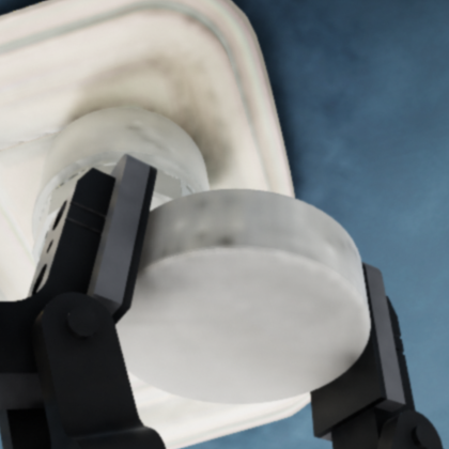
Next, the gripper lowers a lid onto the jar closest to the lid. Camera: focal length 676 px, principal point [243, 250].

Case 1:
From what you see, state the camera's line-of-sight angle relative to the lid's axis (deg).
50°

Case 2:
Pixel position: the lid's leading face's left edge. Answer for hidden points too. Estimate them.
[113, 276]

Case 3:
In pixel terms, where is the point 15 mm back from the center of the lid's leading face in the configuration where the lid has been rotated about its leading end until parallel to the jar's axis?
[246, 324]

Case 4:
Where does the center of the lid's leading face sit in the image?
[237, 278]

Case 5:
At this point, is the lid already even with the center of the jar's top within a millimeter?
No

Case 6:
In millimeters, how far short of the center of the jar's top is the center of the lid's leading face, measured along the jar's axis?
33.0 mm

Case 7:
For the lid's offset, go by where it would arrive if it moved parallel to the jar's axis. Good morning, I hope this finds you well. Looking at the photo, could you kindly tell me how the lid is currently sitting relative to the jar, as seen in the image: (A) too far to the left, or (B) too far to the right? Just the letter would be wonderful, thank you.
B

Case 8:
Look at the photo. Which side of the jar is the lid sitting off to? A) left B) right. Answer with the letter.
B

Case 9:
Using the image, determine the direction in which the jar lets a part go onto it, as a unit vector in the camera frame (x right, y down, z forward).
[-0.14, -0.58, 0.80]

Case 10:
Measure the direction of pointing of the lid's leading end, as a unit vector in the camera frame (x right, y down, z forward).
[0.00, -0.74, 0.67]

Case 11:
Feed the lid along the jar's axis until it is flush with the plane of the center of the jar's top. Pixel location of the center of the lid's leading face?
[220, 199]

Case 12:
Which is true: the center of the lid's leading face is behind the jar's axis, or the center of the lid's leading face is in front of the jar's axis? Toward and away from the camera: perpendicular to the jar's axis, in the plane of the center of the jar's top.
In front

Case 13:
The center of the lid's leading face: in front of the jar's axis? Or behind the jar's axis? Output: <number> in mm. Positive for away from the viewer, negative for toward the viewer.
-17.3

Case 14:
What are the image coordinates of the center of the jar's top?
[125, 262]

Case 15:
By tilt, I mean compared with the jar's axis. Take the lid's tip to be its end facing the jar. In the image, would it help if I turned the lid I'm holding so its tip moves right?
No

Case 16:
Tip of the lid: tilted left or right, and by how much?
Right by 8°

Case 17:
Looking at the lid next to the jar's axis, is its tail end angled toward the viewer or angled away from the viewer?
Away

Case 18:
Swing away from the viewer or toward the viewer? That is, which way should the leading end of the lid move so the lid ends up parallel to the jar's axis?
Away
